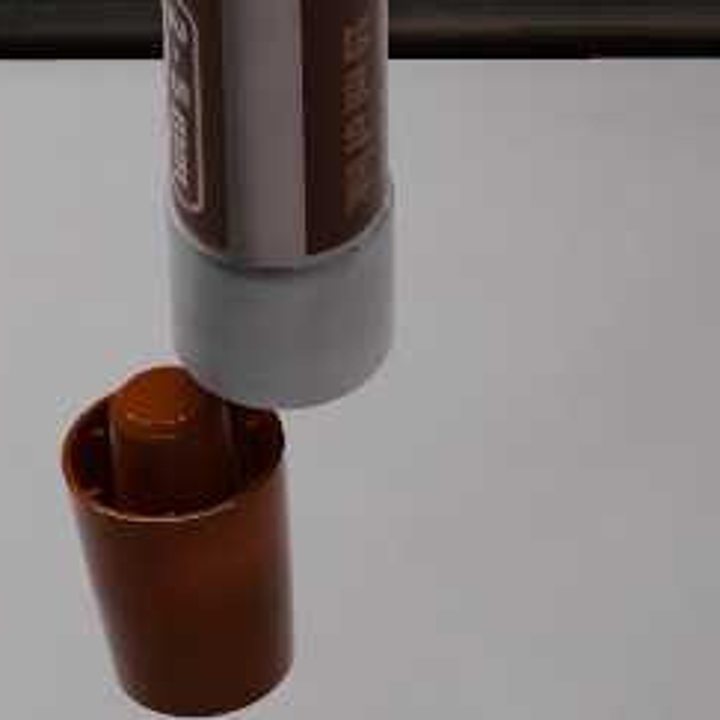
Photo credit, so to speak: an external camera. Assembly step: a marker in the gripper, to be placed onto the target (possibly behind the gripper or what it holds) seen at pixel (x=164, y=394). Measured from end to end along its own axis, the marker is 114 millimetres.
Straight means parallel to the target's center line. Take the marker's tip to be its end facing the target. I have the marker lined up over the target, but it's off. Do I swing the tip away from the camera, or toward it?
Toward the camera.
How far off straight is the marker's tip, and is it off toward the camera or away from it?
7.8°, away from the camera
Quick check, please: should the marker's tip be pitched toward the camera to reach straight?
Yes
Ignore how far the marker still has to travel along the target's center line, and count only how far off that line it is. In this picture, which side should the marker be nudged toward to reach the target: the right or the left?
It should be nudged toward the left.
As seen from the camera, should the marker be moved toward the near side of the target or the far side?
near
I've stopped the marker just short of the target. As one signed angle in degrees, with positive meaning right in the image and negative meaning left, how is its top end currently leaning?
4.0°
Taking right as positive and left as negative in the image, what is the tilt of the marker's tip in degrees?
-4.0°
